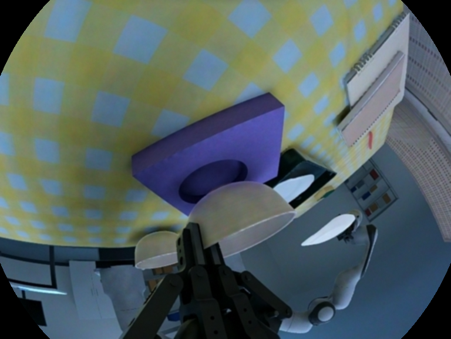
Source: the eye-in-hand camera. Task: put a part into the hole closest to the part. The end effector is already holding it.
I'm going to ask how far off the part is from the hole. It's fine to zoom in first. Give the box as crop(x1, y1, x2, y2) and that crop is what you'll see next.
crop(140, 100, 280, 240)
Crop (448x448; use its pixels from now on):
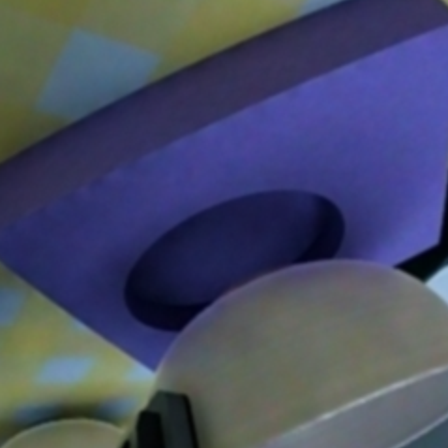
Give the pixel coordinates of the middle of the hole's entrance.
[238, 271]
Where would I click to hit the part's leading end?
[267, 304]
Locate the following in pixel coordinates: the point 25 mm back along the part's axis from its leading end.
[294, 365]
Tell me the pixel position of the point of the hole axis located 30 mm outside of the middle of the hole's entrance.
[269, 342]
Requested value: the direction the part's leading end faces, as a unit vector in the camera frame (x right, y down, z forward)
[-0.37, -0.74, 0.56]
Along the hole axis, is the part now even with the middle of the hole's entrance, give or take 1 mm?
no
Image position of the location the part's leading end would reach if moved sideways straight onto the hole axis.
[253, 305]
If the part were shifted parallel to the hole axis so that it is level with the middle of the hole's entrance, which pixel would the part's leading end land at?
[252, 271]
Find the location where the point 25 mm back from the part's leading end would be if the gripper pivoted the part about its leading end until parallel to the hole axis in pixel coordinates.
[294, 366]
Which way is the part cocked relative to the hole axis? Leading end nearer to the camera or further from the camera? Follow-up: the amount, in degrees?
2° further
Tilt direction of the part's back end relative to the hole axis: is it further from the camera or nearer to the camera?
nearer
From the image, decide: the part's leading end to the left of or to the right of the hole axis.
right
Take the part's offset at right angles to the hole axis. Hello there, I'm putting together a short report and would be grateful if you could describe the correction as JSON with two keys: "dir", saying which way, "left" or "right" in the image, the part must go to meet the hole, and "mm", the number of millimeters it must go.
{"dir": "left", "mm": 4.5}
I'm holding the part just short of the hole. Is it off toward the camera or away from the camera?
It's off away from the camera.
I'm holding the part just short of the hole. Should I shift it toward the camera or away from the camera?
I should shift it toward the camera.
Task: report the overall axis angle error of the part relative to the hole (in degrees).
2
